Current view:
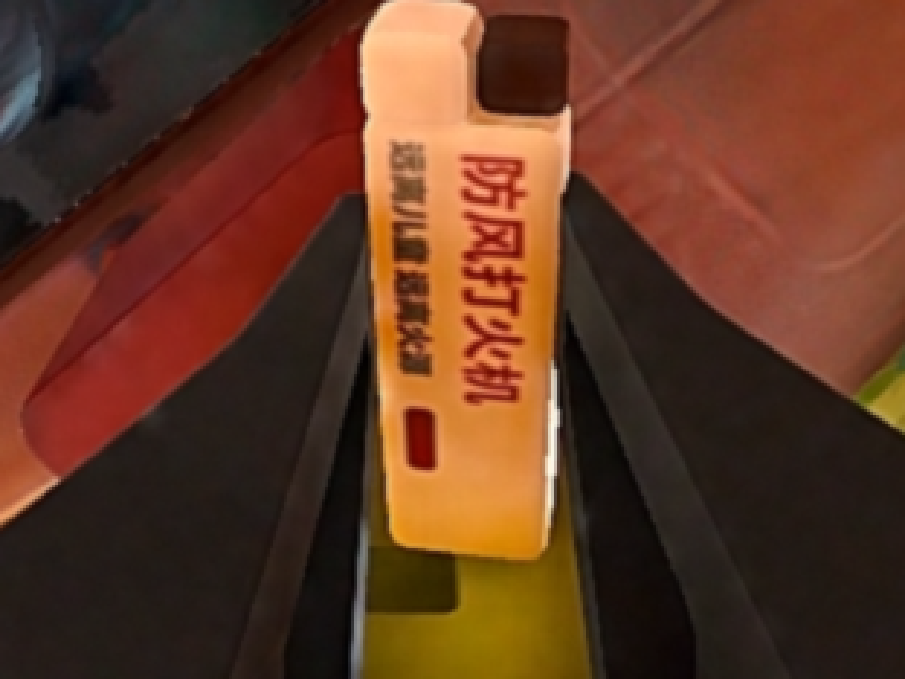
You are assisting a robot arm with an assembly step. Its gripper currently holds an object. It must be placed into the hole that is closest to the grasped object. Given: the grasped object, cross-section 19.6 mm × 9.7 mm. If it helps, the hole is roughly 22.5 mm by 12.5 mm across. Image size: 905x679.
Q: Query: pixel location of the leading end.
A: (471, 531)

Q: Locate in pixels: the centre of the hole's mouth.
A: (368, 578)

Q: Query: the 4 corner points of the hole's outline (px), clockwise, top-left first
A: (282, 543), (459, 546), (461, 613), (270, 609)

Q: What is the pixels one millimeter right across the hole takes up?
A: 8.2

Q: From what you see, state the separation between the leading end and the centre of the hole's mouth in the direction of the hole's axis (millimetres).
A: 1.1 mm

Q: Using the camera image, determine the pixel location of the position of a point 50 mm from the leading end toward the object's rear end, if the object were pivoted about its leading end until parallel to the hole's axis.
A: (470, 188)

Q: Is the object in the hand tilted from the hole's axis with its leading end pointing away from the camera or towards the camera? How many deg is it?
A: Away, 7 degrees

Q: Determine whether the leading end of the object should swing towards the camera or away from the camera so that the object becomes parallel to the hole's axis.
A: Towards

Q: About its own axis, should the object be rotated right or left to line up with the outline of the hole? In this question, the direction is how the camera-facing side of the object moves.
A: Right

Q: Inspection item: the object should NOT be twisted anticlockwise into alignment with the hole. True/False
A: False

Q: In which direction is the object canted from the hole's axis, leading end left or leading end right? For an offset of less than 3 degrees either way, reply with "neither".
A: neither

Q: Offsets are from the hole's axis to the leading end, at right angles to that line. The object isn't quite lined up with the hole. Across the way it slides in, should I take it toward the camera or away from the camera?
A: toward

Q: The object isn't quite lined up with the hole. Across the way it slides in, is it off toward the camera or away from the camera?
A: away

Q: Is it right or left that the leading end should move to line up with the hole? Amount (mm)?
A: Left, 13.1 mm

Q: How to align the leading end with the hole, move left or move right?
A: Left

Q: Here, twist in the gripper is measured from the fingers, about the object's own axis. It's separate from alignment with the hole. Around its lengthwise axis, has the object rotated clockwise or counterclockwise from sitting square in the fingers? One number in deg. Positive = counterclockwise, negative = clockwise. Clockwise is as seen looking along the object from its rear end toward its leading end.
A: -11
